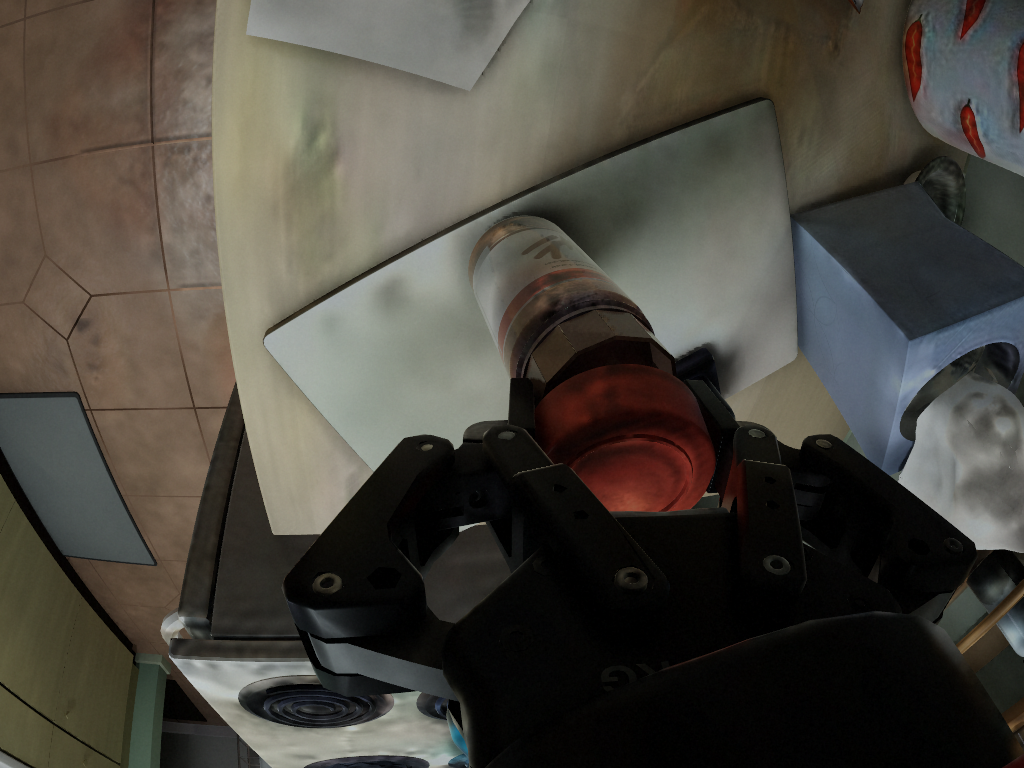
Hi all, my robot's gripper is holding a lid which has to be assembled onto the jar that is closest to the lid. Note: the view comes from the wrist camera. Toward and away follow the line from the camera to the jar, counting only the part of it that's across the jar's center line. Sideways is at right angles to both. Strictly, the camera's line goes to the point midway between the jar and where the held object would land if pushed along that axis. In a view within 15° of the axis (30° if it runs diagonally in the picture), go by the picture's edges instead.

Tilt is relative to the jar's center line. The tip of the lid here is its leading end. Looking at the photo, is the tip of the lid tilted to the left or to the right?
To the right.
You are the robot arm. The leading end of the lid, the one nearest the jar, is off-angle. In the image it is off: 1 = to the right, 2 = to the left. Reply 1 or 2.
1
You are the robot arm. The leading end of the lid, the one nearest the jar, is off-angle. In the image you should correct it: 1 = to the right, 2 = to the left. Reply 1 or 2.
2
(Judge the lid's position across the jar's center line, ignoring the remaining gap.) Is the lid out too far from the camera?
Yes
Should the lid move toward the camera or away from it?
toward
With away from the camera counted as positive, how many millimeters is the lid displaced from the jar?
3.8 mm
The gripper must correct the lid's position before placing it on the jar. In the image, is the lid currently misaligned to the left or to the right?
To the left
